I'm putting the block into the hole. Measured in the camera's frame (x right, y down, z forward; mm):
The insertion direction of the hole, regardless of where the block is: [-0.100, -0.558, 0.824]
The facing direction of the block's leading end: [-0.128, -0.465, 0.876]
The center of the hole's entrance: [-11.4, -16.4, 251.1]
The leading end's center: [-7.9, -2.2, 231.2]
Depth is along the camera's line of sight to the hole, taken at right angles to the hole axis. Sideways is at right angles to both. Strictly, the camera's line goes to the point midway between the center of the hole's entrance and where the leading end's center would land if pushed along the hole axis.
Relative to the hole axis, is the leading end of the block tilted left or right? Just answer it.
left

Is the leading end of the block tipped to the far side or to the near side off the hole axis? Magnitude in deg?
5.9° to the far side

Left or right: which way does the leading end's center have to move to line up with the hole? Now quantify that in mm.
0.9 mm left

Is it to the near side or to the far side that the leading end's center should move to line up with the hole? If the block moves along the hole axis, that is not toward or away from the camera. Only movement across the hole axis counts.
near side
